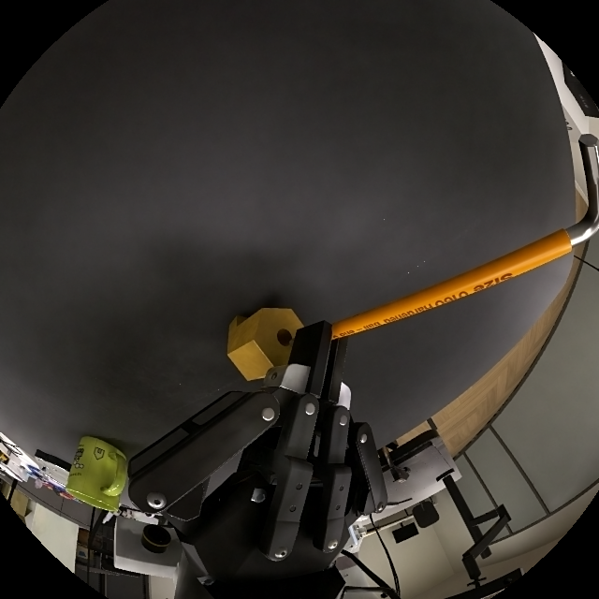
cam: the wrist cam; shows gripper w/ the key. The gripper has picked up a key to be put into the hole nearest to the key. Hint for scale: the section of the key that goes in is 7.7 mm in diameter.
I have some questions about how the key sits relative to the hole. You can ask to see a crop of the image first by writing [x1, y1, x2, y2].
[230, 280, 330, 380]
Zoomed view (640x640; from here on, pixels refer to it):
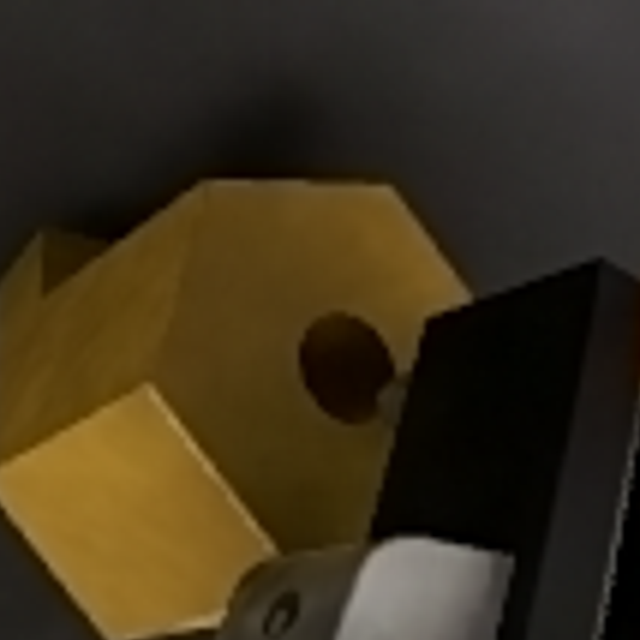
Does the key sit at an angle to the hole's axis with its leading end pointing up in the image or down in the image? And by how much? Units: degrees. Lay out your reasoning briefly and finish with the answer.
Leading end at (398, 410)
10 mm back along its center line: (467, 389)
If it were straight, that would be at (468, 379)
The difference has a component of 8.7 px down in the image
At about 11.39 px/mm, that's 8.7 / 11.39 = 0.8 mm
Its back end leans asin(0.8 / 10) = 5° that way, so its leading end points up in the image
Final answer: Up, 5°
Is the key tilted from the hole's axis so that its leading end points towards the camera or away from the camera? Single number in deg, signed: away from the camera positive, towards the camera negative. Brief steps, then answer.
Leading end at (398, 410)
10 mm back along its center line: (467, 389)
If it were straight, that would be at (468, 379)
The difference has a component of 5.0 px towards the camera
At about 8.18 px/mm, that's 5.0 / 8.18 = 0.6 mm
Its back end leans asin(0.6 / 10) = 3° that way, so its leading end points away from the camera
Final answer: +3
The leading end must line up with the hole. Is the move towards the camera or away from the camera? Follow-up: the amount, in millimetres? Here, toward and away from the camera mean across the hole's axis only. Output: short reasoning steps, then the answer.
Leading end at (398, 410), hole at (348, 368)
Gap along the axis ≈ 2.0 mm
Pushed straight in, it lands at (385, 416)
Its miss has a component of 12.9 px away from the camera
Scale that way ≈ 8.13 px/mm
Offset = 12.9 / 8.13 = 1.6 mm
Final answer: Towards, 1.6 mm
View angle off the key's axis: 38°
